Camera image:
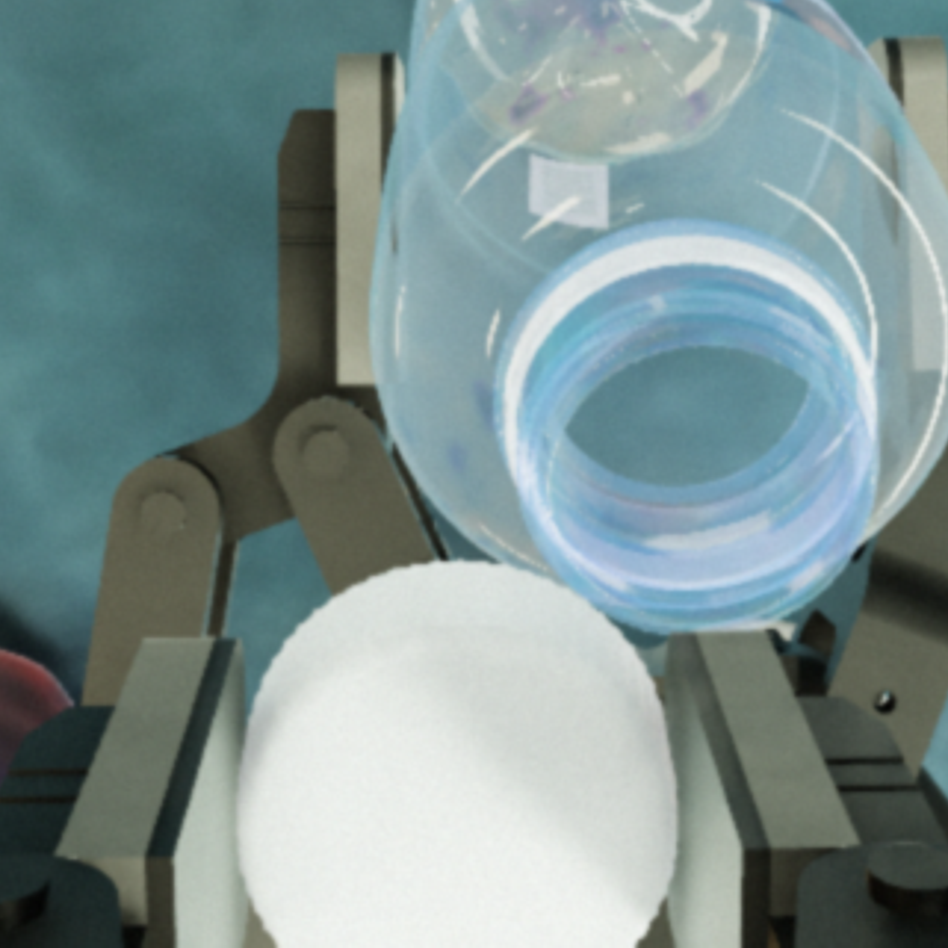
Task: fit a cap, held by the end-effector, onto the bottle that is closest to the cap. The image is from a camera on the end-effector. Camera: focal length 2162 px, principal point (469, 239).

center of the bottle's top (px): (702, 487)
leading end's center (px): (457, 759)
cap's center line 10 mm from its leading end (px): (457, 822)
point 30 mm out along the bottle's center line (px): (742, 691)
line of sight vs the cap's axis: 26 degrees
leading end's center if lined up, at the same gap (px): (721, 588)
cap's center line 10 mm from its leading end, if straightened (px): (454, 840)
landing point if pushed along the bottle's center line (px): (460, 646)
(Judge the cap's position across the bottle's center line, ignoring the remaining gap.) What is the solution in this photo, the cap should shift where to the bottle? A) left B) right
B
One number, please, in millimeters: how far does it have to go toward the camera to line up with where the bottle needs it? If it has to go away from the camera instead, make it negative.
+12.9 mm
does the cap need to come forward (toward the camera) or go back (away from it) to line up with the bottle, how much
forward, 12.9 mm
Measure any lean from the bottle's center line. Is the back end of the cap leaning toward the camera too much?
Yes
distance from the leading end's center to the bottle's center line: 24.0 mm
